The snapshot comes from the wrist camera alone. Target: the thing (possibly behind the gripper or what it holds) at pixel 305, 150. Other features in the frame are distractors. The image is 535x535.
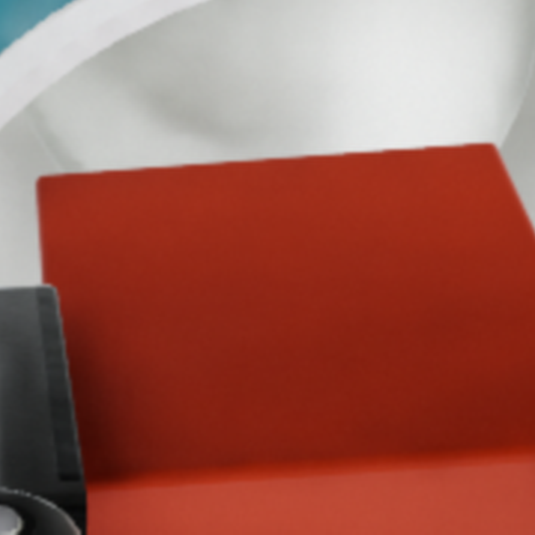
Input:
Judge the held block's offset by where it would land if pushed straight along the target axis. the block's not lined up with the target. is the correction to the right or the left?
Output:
to the right
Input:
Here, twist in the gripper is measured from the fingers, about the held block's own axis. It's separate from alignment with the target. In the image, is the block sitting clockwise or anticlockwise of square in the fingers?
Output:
anticlockwise
